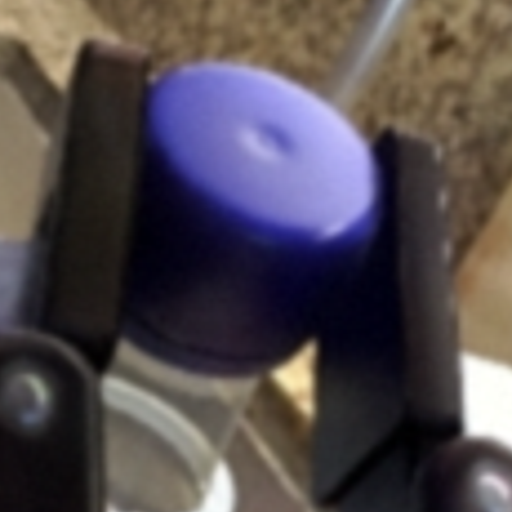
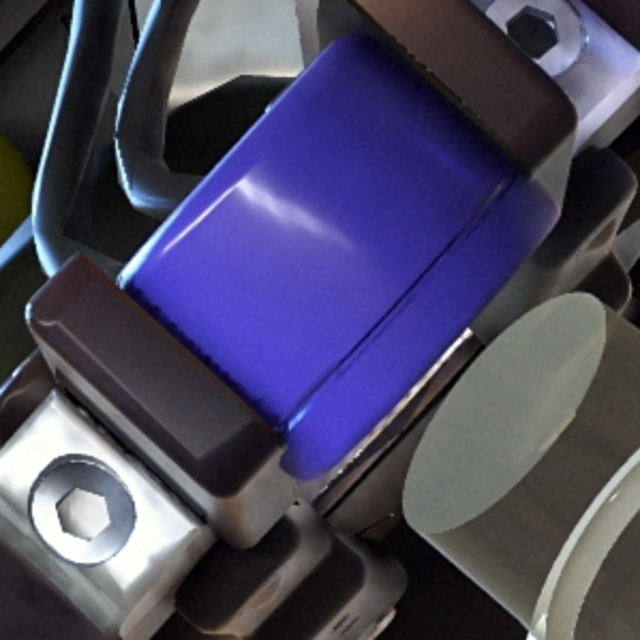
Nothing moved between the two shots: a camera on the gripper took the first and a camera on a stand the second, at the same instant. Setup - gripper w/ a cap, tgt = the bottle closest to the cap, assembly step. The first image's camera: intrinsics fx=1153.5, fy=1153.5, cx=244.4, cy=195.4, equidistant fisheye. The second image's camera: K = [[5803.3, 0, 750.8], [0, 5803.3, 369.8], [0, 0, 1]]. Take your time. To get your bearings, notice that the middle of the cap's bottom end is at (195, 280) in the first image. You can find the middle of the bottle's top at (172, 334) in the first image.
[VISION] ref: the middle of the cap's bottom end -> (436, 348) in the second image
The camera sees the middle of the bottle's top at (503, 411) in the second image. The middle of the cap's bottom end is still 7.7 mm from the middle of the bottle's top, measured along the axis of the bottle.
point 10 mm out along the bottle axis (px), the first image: (208, 264)
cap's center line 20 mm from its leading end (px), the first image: (261, 153)
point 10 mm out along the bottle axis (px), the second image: (409, 336)
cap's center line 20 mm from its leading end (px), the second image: (243, 172)
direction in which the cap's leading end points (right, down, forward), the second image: [0.73, 0.68, 0.10]
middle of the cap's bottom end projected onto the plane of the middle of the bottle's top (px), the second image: (507, 405)
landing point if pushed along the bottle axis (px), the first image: (168, 333)

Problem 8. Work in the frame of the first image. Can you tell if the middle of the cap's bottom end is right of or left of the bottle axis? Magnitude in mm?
left, 0.5 mm

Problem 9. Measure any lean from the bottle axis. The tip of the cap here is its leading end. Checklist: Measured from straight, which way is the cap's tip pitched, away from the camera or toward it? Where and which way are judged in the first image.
The tip is pitched 19° away from the camera.

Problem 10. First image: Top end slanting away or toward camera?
toward

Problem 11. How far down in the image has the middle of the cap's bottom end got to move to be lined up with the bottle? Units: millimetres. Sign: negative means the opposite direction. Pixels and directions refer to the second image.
0.5

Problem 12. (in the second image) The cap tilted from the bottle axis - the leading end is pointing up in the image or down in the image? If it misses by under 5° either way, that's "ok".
ok
